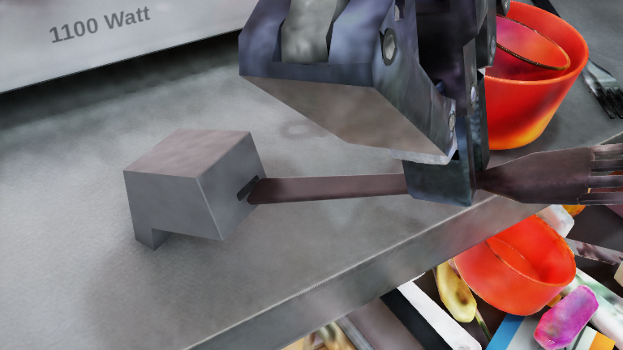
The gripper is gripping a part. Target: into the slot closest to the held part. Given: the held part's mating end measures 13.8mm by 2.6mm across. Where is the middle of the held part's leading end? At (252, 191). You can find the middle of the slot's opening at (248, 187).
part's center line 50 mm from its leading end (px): (355, 186)
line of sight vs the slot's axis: 49 degrees
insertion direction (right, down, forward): [-0.81, -0.07, 0.58]
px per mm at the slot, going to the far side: 1.6
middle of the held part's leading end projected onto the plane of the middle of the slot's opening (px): (245, 190)
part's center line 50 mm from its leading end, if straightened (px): (357, 203)

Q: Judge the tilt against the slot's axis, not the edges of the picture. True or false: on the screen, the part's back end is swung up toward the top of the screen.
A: True

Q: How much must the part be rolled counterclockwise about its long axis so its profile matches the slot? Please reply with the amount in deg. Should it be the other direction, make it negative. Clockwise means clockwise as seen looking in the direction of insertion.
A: -12

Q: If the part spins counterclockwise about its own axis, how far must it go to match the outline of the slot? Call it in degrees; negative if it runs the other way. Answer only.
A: -12

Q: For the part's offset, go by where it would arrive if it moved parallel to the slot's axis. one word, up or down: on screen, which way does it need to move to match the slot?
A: up

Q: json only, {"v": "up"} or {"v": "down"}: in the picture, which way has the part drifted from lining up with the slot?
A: {"v": "down"}

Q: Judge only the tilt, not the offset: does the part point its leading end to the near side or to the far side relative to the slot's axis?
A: far side

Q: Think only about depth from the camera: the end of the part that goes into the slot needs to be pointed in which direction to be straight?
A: Toward the camera

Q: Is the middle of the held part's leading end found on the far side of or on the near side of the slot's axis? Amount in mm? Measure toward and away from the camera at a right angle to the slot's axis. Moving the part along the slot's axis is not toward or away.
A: near side, 1.4 mm
